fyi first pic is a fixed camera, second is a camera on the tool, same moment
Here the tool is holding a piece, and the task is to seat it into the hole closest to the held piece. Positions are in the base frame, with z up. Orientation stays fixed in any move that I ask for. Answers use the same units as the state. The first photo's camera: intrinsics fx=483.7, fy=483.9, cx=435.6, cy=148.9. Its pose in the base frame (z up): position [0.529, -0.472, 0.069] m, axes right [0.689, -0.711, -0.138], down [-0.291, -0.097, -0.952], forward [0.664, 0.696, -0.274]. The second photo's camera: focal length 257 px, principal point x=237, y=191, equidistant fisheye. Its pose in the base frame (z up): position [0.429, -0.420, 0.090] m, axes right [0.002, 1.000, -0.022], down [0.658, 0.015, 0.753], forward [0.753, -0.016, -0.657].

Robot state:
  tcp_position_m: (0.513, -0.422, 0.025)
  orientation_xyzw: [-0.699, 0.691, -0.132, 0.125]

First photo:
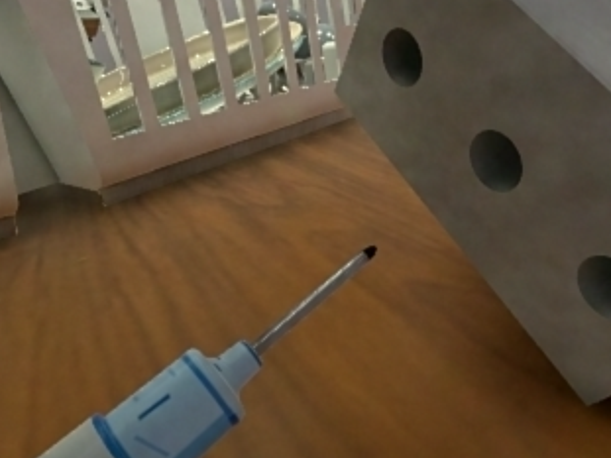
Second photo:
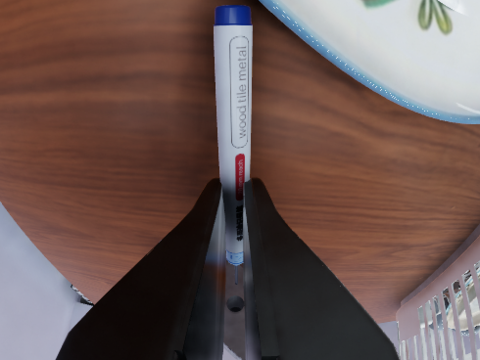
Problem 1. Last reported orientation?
[-0.699, 0.691, -0.132, 0.125]

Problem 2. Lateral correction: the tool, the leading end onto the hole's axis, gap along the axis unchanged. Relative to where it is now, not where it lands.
(0.000, -0.001, 0.004)
